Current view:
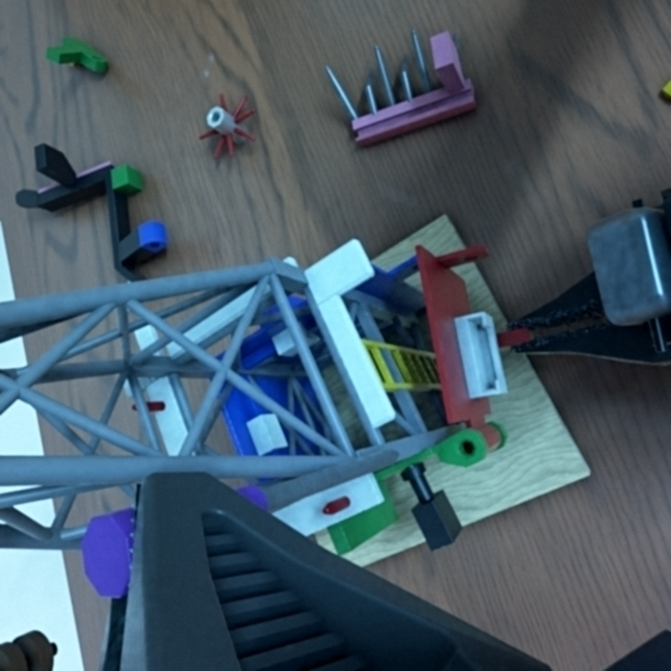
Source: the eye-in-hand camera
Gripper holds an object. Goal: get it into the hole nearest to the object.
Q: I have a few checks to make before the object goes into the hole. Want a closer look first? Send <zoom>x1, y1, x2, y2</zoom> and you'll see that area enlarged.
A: <zoom>340, 340, 520, 520</zoom>
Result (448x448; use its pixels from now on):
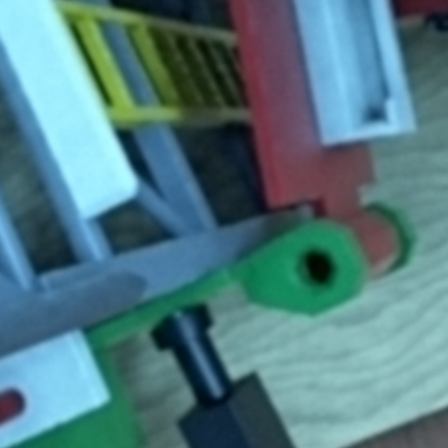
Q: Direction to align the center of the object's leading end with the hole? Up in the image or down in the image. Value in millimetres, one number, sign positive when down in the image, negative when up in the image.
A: +3.7
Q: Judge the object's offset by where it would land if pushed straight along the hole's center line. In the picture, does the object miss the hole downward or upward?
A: It misses upward in the picture.
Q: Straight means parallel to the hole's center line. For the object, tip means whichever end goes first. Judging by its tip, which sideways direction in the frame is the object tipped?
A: Right
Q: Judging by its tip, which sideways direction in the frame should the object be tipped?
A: Left
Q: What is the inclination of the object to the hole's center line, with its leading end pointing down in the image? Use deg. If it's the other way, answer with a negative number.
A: -3
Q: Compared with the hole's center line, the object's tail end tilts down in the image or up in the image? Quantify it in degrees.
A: Down, 3 deg
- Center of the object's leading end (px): x=141, y=284
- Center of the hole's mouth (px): x=312, y=269
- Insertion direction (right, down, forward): [0.43, 0.08, 0.90]
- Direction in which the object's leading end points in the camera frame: [0.55, 0.02, 0.83]
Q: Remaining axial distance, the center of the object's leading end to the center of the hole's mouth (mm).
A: Unclear when looking along the axis: probably 43 to 71 mm. A look from the side would help.
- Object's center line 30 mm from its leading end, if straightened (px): x=65, y=309
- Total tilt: 8 deg
